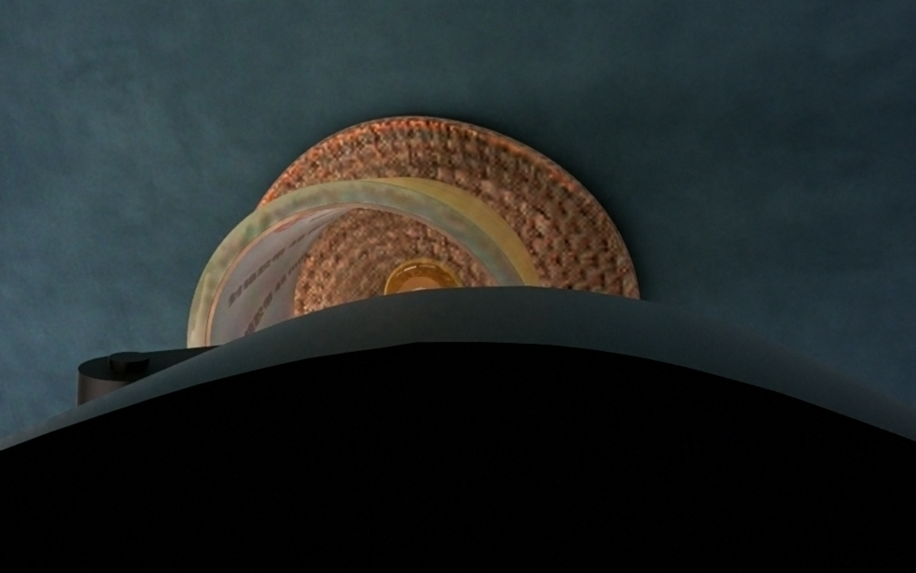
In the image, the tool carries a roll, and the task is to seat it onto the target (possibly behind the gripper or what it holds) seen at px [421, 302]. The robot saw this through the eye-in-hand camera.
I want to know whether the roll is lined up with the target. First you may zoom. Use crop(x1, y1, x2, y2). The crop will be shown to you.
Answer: crop(220, 140, 640, 560)
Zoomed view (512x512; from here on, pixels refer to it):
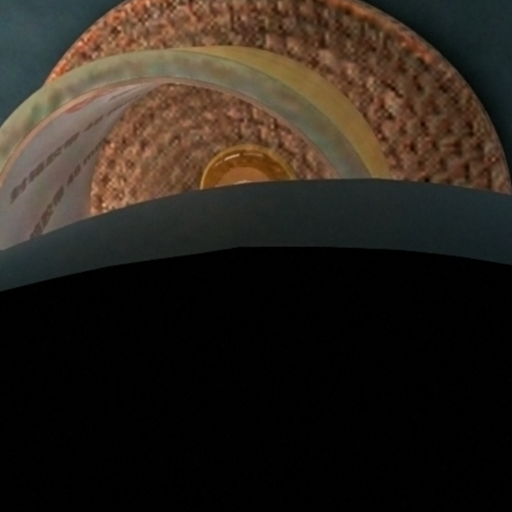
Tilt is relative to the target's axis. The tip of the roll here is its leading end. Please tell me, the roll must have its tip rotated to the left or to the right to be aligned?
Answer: To the right.
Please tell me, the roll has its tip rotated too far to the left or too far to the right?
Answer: Too far to the left.
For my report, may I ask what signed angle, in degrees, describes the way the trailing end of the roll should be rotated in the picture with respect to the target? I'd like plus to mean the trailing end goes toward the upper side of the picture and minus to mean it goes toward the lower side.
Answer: -2°
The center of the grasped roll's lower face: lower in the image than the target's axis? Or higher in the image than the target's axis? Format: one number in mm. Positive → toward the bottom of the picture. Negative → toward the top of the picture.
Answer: 0.0
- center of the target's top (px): (245, 198)
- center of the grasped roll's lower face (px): (227, 214)
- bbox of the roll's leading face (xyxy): [70, 45, 395, 368]
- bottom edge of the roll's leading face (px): (229, 368)
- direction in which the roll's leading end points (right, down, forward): [0.13, -0.20, 0.97]
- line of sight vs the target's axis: 22°
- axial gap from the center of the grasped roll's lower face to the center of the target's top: 17.1 mm
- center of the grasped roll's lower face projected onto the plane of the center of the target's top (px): (245, 198)
